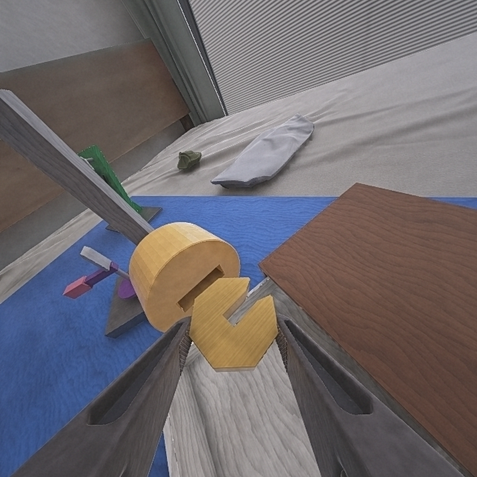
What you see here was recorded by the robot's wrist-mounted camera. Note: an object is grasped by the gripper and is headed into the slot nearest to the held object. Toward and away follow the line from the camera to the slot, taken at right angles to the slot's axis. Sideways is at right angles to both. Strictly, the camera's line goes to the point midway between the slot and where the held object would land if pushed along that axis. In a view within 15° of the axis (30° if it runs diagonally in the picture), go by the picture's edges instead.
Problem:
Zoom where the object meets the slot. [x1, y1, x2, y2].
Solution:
[130, 170, 340, 380]
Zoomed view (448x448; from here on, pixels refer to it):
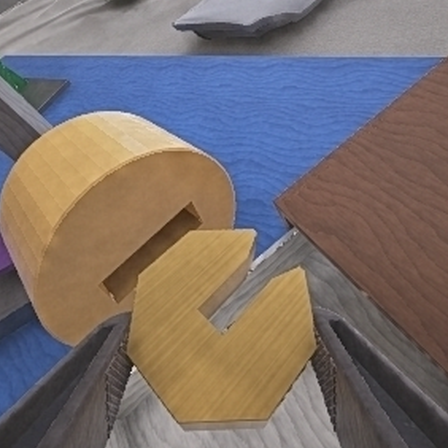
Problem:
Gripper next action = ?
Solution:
Tilt the object's tail end 14° to the near side, pivoting on its leading end. Turn it 8° counterclockwise, as seen from its tail end. Move the object 25 mm to the far side. Then guide it straight in.
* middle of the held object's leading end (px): (168, 263)
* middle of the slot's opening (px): (155, 251)
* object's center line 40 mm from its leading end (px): (277, 373)
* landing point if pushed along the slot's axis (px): (121, 215)
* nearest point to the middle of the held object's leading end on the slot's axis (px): (201, 297)
